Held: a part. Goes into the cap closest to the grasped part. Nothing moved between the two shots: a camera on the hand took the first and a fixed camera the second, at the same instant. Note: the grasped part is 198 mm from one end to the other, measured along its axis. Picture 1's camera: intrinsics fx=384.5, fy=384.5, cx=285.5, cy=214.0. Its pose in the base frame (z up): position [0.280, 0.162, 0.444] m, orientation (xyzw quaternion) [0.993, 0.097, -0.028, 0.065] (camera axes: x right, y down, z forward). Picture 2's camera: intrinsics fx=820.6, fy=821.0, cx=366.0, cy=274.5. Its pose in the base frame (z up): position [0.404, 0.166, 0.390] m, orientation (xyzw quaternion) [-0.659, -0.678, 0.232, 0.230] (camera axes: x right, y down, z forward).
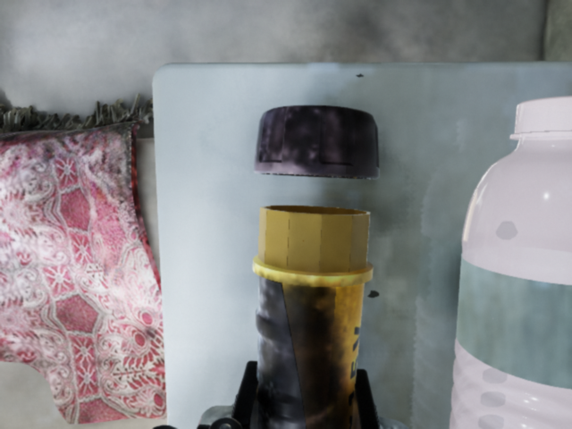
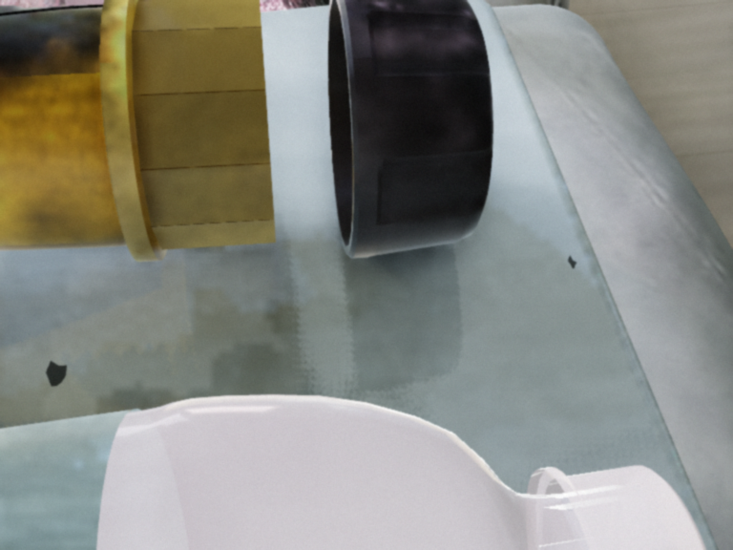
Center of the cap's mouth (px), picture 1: x=315, y=176
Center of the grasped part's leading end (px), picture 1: x=315, y=209
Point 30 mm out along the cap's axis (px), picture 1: x=311, y=246
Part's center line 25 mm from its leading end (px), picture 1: x=312, y=268
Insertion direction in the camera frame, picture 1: [0.05, -0.99, -0.09]
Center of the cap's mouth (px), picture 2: x=339, y=126
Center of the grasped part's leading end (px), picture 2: x=267, y=122
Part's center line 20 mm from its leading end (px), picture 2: x=161, y=127
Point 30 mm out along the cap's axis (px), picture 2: x=183, y=133
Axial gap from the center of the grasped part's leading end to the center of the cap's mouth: 13.8 mm
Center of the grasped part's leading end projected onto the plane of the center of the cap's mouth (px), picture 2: x=339, y=119
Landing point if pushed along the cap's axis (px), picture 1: x=317, y=176
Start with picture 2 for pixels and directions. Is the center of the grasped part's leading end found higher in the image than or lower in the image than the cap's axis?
Higher
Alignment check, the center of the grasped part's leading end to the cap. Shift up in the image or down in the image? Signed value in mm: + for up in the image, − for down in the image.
-1.3
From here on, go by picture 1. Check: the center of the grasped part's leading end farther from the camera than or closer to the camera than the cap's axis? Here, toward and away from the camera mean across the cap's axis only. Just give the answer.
Closer
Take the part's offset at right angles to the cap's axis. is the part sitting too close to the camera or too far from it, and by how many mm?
too close to the camera, 2.2 mm
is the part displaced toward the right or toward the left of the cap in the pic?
toward the right
